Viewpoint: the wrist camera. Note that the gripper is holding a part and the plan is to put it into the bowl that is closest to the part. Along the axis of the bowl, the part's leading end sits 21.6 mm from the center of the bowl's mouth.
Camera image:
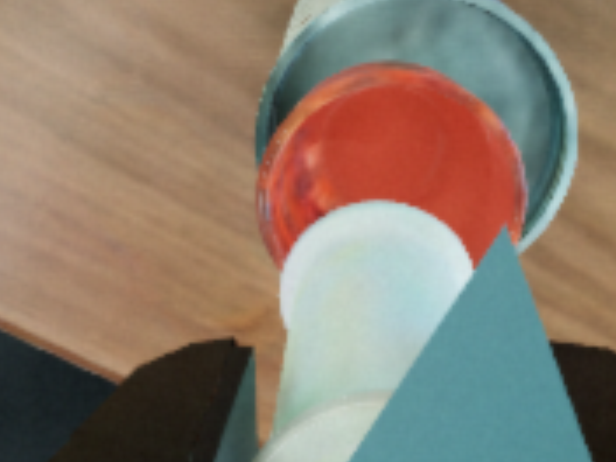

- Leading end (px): (378, 291)
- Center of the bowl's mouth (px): (392, 204)
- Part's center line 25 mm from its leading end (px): (381, 390)
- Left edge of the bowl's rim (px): (268, 216)
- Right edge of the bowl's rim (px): (515, 192)
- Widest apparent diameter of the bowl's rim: 246 px
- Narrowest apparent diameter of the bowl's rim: 227 px
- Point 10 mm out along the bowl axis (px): (395, 229)
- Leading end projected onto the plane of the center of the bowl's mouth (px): (373, 230)
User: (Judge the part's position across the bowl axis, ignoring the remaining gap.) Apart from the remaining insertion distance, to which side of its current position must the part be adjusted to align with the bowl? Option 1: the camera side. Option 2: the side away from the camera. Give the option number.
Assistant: 1
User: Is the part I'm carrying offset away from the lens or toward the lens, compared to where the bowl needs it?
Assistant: It's offset away from the lens.
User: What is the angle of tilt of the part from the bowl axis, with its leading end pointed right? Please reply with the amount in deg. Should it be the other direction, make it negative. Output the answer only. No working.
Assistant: 1.0
